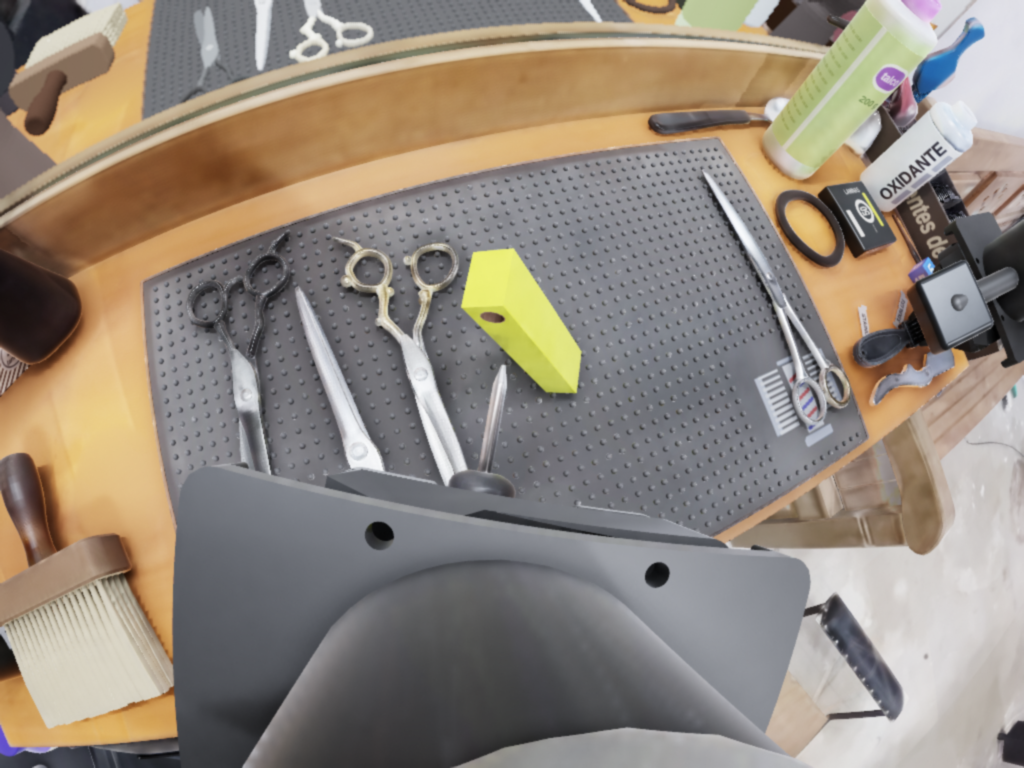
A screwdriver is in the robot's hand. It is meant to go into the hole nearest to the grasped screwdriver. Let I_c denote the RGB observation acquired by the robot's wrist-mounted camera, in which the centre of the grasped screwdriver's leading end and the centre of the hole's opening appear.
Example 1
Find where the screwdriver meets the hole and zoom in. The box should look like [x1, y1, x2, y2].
[410, 230, 630, 450]
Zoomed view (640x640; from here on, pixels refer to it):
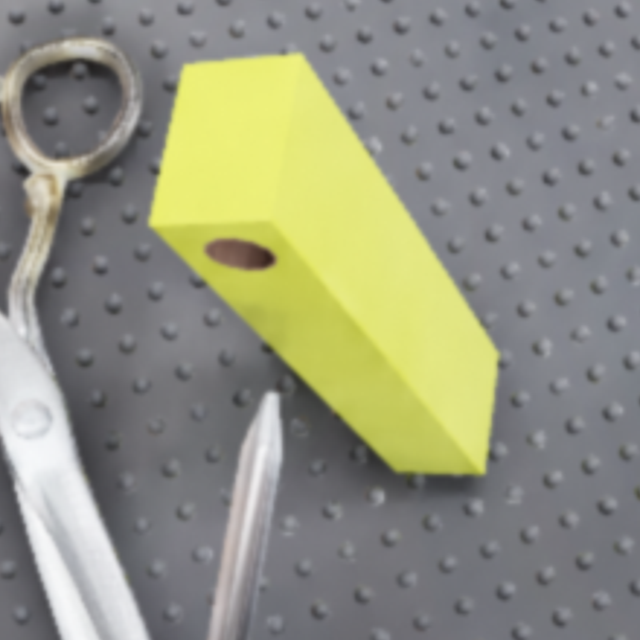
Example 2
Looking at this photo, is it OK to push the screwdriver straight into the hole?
No. Tilt the screwdriver's back end 7° toward the viewer, pivoting on its leading end. Shift the screwdriver 0.0066 m to the left. Then guide it straight in.
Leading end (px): [272, 392]
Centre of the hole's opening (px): [240, 254]
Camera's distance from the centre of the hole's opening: 17.6 cm
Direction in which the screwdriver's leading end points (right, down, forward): [0.17, -0.97, 0.17]
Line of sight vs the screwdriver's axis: 78°
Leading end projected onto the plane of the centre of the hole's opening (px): [293, 264]
